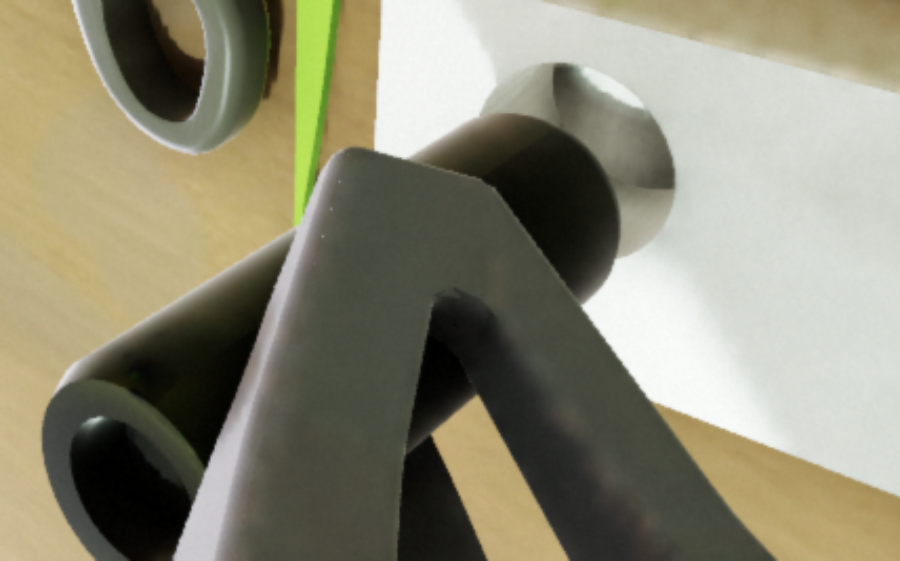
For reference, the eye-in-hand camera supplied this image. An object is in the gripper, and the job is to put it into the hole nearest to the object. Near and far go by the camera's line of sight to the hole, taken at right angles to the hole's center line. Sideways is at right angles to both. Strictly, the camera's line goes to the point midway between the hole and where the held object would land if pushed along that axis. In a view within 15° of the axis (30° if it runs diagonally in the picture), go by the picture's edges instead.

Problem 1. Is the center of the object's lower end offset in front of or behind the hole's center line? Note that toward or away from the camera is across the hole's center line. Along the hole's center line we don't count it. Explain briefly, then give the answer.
Leading end at [532, 205], hole at [571, 164]
Gap along the axis ≈ 11.3 mm
Pushed straight in, it lands at [584, 158]
Its miss has a component of 13.4 px toward the viewer
Scale that way ≈ 8.38 px/mm
Offset = 13.4 / 8.38 = 1.6 mm
Answer: In front
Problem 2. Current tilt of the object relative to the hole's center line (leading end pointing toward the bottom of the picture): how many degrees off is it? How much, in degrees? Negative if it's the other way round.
+4
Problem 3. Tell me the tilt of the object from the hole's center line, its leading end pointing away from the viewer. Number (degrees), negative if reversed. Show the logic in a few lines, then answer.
If it were straight, the object would be seen about 37° from end-on
It's seen about 39° from end-on
Its back end leans 39 - 37 = 2° away from the viewer, so its leading end points toward the viewer
Answer: -2
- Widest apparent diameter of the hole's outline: 219 px
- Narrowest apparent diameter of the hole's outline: 177 px
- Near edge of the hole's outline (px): [640, 101]
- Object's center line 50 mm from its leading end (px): [173, 465]
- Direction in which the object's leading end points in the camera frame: [0.64, -0.34, 0.69]
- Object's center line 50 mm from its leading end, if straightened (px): [209, 498]
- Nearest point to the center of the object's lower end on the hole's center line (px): [518, 211]
